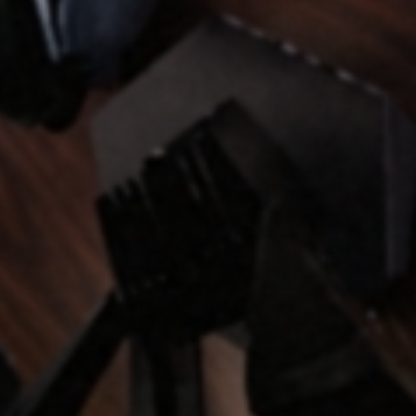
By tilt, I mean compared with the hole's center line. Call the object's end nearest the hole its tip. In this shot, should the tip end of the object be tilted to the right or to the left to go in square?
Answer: It should be tilted to the right.

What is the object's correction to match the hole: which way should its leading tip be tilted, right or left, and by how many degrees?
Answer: Right, 7 degrees

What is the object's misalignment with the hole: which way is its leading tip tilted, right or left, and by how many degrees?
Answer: Left, 7 degrees

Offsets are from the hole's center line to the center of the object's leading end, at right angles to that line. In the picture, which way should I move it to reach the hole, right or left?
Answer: left

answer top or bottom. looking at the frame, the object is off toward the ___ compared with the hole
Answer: bottom

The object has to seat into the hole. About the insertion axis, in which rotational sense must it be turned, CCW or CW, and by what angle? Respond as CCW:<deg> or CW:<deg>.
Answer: CCW:3
